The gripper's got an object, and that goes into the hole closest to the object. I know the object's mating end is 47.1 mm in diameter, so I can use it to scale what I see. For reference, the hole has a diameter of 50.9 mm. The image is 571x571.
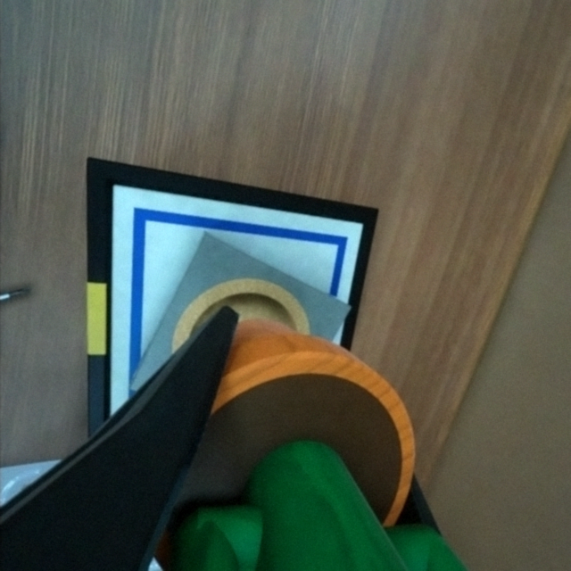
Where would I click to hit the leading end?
(255,373)

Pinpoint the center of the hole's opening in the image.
(245,345)

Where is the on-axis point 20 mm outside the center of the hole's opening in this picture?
(253,367)

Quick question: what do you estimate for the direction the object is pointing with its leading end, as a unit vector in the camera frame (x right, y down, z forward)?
[-0.25, -0.13, 0.96]

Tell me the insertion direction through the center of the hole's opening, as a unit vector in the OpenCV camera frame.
[-0.28, -0.24, 0.93]

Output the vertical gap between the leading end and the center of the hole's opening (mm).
22 mm

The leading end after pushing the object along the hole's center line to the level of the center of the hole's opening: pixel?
(246,347)

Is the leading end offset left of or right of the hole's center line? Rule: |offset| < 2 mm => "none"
none

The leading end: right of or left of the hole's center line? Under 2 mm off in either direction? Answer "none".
none

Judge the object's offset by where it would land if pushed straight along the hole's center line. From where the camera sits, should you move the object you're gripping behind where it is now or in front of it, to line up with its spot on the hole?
In front

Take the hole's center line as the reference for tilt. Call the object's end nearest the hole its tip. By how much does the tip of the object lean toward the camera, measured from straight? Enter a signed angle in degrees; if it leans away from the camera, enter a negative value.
-7°

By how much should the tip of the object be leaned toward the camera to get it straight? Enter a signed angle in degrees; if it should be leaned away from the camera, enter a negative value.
7°

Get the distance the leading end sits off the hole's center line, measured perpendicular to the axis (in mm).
1 mm
